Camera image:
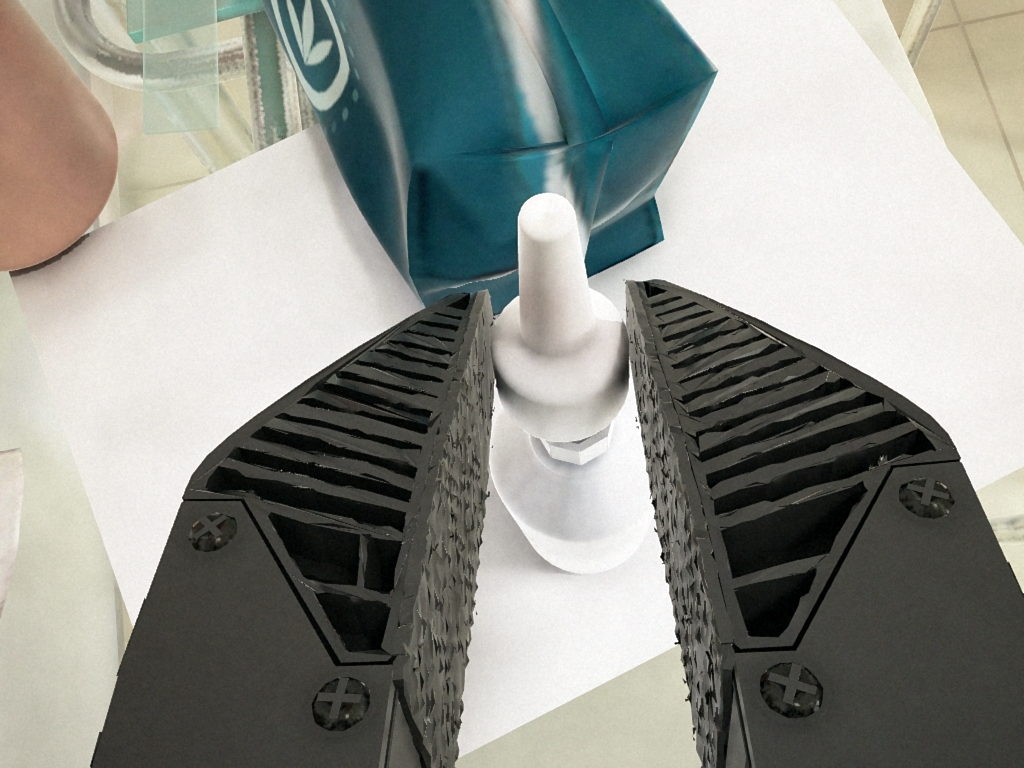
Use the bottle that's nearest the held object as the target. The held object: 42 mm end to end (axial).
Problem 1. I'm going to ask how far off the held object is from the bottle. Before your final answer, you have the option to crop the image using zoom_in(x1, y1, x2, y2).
zoom_in(340, 150, 770, 580)
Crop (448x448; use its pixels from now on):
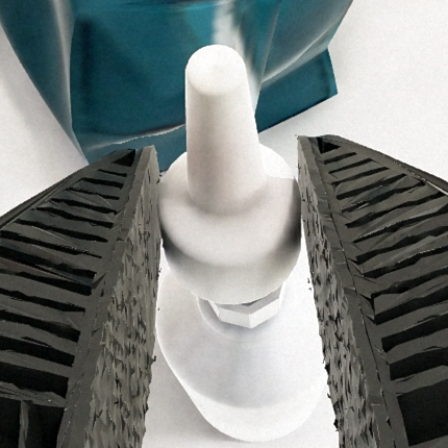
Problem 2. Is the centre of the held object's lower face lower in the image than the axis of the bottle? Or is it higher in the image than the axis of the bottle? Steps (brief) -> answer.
Lower end at [232, 244], bottle at [243, 272]
Gap along the axis ≈ 25.6 mm
Pushed straight on, it lands at [238, 286]
Its miss has a component of 14.1 px down in the image
Scale that way ≈ 5.74 px/mm
Offset = 14.1 / 5.74 = 2.5 mm
=> Lower
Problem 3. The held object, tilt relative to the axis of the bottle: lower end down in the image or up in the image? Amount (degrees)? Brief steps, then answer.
Lower end at [232, 244]
30 mm back along its center line: [221, 129]
If it were straight, that would be at [221, 168]
The difference has a component of 40.1 px up in the image
At about 8.25 px/mm, that's 40.1 / 8.25 = 4.9 mm
Its top leans asin(4.9 / 30) = 9° that way, so its lower end points down in the image
=> Down, 9°
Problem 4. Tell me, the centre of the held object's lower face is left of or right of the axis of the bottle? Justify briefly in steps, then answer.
Lower end at [232, 244], bottle at [243, 272]
Gap along the axis ≈ 25.6 mm
Pushed straight on, it lands at [238, 286]
Its miss has a component of 5.2 px left
Scale that way ≈ 5.93 px/mm
Offset = 5.2 / 5.93 = 0.9 mm
=> Left
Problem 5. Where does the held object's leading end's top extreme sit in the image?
[232, 184]
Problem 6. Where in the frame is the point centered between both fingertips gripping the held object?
[228, 165]
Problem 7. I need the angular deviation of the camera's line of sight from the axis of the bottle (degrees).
15°
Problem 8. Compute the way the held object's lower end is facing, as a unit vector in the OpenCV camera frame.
[0.09, 0.43, 0.90]
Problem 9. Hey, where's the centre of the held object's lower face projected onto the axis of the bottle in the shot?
[238, 227]
